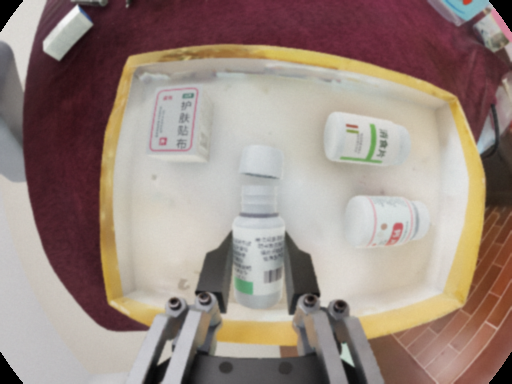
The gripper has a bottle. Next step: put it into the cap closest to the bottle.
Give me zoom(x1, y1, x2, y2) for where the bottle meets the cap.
zoom(160, 120, 340, 300)
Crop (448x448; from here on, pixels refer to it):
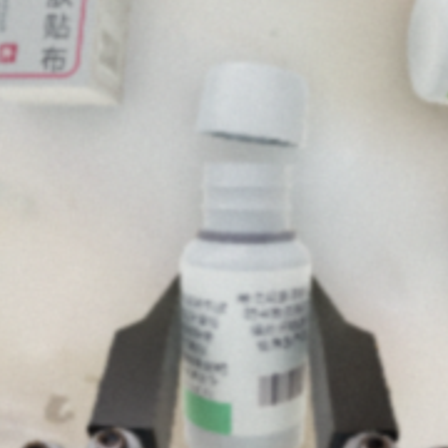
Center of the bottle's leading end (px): (246,164)
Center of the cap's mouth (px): (250,139)
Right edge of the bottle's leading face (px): (288,164)
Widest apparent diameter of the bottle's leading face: 84 px
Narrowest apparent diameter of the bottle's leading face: 2 px
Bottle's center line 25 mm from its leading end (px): (245,262)
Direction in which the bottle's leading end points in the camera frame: [0.01, -1.00, 0.00]
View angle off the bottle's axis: 89°
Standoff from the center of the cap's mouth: 6.5 mm
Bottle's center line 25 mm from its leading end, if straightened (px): (233,261)
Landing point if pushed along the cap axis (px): (250,139)

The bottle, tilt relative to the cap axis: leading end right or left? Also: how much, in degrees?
7° left
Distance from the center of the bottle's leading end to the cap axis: 0.9 mm
